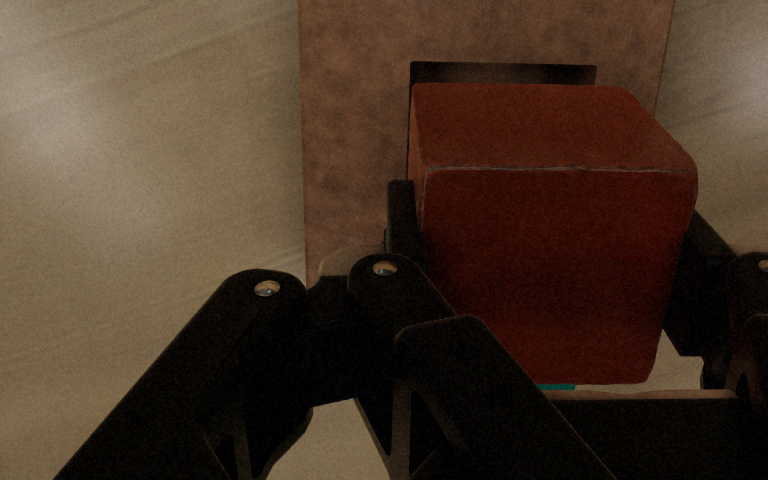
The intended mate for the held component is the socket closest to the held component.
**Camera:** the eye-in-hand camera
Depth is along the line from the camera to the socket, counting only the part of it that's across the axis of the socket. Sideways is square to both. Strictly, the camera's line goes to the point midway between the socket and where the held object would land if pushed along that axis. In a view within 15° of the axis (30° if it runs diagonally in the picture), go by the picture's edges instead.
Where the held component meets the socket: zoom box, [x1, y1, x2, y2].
[328, 0, 768, 440]
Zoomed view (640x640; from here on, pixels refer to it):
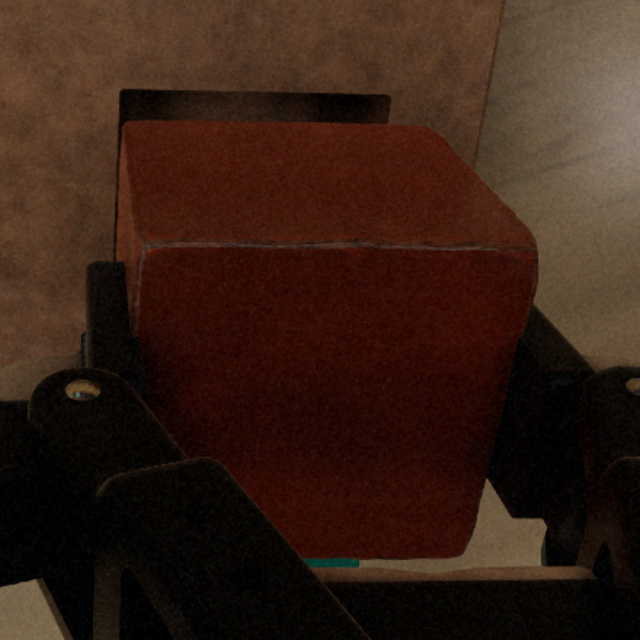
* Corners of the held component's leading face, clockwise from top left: x=120, y=117, x=430, y=122, x=382, y=385, x=110, y=382
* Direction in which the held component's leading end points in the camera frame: [-0.01, -0.49, 0.87]

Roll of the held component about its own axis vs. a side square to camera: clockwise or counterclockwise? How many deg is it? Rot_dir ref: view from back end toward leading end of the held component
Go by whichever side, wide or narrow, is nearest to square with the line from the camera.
Clockwise, 24 degrees
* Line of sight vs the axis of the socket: 20 degrees

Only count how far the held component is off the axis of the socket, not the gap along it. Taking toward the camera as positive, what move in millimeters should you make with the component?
-2.7 mm

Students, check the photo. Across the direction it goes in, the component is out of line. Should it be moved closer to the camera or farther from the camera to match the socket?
Farther

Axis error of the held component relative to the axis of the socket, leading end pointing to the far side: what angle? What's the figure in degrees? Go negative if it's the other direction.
-4
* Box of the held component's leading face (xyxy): [110, 117, 430, 385]
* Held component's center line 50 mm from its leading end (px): x=319, y=417
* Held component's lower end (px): x=260, y=260
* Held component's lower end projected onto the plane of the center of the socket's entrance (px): x=239, y=208
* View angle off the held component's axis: 26 degrees
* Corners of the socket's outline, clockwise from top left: x=118, y=88, x=391, y=94, x=356, y=339, x=110, y=333

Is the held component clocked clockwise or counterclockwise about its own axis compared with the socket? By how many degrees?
0 degrees
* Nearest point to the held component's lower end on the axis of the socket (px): x=264, y=274
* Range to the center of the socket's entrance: 21.7 cm
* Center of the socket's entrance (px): x=243, y=220
